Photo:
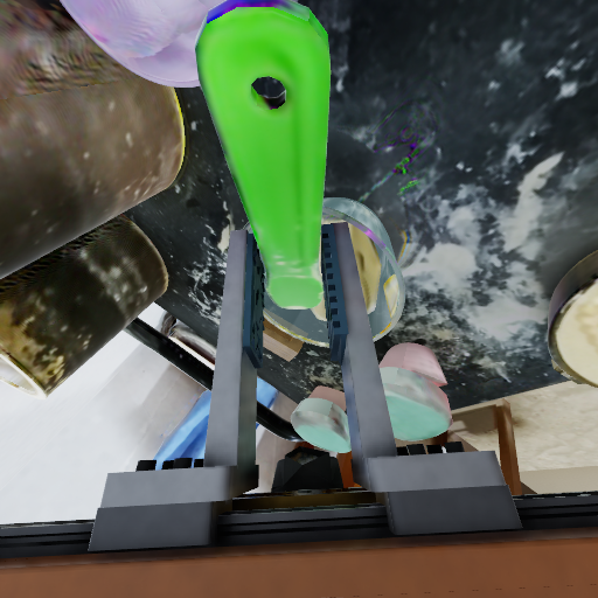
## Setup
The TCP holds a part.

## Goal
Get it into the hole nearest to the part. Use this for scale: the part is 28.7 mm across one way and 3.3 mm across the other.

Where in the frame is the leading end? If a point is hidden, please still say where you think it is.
[297, 307]

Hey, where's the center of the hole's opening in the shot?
[274, 326]

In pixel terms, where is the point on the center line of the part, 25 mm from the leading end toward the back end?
[295, 295]

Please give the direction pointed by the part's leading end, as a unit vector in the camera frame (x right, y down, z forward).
[0.03, 0.27, 0.96]

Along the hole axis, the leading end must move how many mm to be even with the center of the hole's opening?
Unclear from nearly end-on: roughly 37 to 61 mm. A side view would settle it.

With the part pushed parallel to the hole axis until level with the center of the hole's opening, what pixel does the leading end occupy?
[288, 325]

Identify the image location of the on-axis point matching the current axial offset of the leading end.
[280, 308]

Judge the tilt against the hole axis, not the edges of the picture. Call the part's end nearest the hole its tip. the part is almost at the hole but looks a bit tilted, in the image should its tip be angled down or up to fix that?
its tip should be angled down.

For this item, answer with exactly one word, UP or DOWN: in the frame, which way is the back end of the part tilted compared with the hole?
DOWN

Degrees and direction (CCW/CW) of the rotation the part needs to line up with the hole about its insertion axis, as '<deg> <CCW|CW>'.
30 CW

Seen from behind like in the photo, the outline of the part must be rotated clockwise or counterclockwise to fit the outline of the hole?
clockwise

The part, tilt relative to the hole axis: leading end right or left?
right

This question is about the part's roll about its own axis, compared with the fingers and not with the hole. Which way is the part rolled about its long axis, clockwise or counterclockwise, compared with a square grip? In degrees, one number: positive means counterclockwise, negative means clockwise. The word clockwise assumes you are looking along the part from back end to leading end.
-3
